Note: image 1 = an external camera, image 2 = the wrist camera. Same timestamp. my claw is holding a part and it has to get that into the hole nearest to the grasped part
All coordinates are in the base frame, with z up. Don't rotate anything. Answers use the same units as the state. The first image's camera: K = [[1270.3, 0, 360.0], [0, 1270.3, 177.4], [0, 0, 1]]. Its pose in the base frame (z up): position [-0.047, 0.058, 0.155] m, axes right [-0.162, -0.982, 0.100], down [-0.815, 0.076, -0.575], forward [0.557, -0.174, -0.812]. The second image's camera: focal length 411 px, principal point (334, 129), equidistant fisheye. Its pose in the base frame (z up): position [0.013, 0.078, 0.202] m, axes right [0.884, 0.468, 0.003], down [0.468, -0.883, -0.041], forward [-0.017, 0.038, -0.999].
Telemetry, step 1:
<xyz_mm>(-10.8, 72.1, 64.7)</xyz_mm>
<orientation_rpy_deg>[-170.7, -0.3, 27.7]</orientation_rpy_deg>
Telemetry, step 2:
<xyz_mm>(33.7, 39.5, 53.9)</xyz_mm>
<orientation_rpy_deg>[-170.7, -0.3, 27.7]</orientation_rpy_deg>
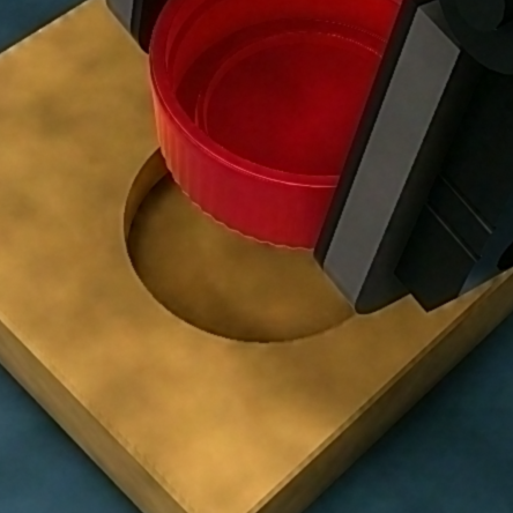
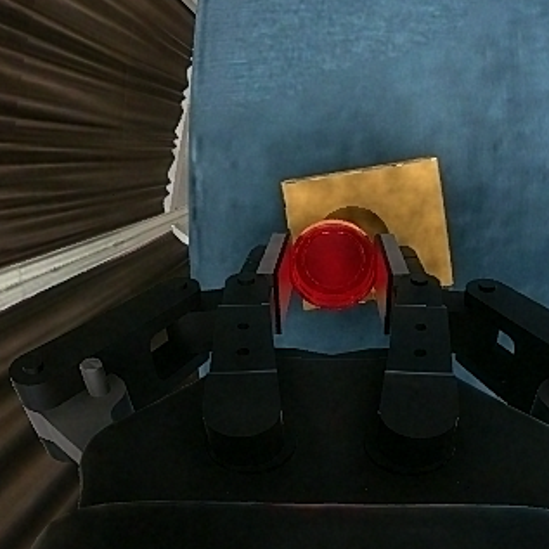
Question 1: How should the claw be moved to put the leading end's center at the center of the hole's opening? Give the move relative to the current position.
(8.5, 2.7, -30.2)
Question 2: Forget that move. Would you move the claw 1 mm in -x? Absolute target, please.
(32.7, 39.5, 53.9)
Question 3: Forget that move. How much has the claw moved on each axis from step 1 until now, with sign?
(44.5, -32.6, -10.8)
